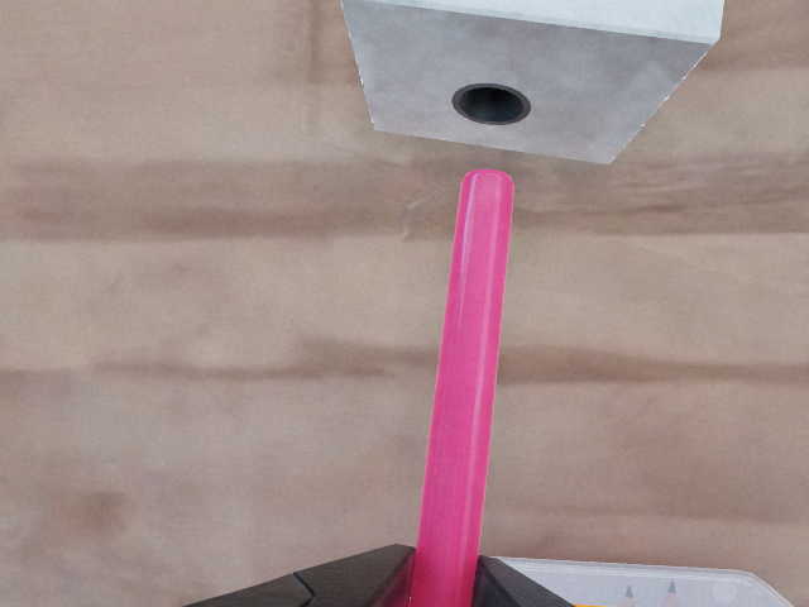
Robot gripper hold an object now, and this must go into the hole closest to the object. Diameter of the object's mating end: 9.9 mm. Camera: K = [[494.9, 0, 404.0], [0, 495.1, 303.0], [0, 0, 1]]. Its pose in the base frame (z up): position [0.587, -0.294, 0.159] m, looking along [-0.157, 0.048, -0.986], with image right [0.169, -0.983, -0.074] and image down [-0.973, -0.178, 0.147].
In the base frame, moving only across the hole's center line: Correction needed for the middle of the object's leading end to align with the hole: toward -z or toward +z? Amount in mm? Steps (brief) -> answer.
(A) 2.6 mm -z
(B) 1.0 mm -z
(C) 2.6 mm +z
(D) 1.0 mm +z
Move to the right ≈ -1.8 mm, along [0.02, -1.00, 0.06]
Move further from the camera ≈ 0.9 mm, along [-0.26, -0.07, -0.96]
z: -1.8 × 0.06 + 0.9 × -0.96 = -1.0 mm
So: B

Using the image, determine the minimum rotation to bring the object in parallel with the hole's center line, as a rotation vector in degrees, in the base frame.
[-1, 1, -3]

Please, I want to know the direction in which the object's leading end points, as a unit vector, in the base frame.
[0.97, 0.06, -0.25]

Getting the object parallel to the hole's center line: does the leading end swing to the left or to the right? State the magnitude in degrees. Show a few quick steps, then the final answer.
Leading end at (488, 177)
50 mm back along its center line: (457, 460)
If it were straight, that would be at (439, 458)
The difference has a component of 17.5 px to the right
At about 5.96 px/mm, that's 17.5 / 5.96 = 2.9 mm
Its back end leans asin(2.9 / 50) = 3° that way, so its leading end points to the left
So: Right, 3°

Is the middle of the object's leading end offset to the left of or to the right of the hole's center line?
Right

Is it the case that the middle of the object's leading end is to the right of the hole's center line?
Yes

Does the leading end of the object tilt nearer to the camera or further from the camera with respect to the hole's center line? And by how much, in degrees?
Nearer, 1°

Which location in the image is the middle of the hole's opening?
(490, 105)

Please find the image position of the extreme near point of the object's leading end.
(490, 167)

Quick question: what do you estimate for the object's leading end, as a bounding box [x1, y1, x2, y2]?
[461, 167, 515, 186]

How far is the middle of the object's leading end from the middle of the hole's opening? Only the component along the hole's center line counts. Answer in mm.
14.1 mm

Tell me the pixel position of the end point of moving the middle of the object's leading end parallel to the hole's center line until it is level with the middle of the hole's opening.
(501, 104)

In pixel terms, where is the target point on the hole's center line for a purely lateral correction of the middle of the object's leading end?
(478, 178)
